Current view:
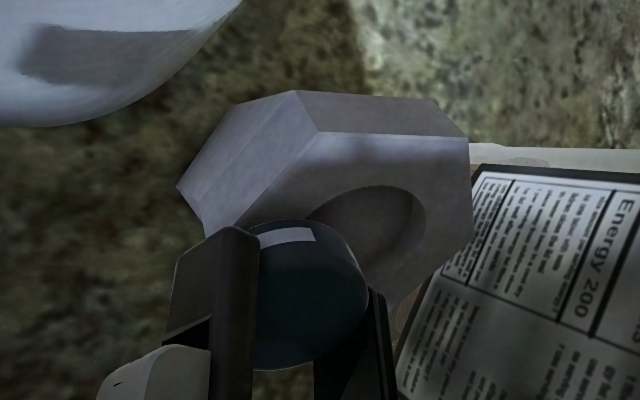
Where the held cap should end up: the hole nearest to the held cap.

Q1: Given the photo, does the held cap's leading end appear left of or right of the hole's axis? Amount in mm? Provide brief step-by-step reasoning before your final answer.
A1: Leading end at (278, 278), hole at (357, 245)
Gap along the axis ≈ 4.2 mm
Pushed straight in, it lands at (274, 266)
Its miss has a component of 84.7 px left
Scale that way ≈ 3.81 px/mm
Offset = 84.7 / 3.81 = 22.2 mm
So: left, 22.2 mm

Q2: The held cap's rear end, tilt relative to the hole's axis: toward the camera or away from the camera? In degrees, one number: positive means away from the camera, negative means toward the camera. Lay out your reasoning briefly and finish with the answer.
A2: Leading end at (278, 278)
10 mm back along its center line: (288, 308)
If it were straight, that would be at (289, 309)
The difference has a component of 1.6 px toward the camera
At about 2.5 px/mm, that's 1.6 / 2.5 = 0.6 mm
Its rear end leans asin(0.6 / 10) = 3° that way, so its leading end points away from the camera
So: -3
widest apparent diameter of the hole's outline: 151 px
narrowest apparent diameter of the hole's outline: 95 px
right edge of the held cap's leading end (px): (349, 248)
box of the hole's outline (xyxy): [285, 185, 426, 294]
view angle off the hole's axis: 51°
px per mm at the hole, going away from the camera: 2.4
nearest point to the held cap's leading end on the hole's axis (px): (363, 256)
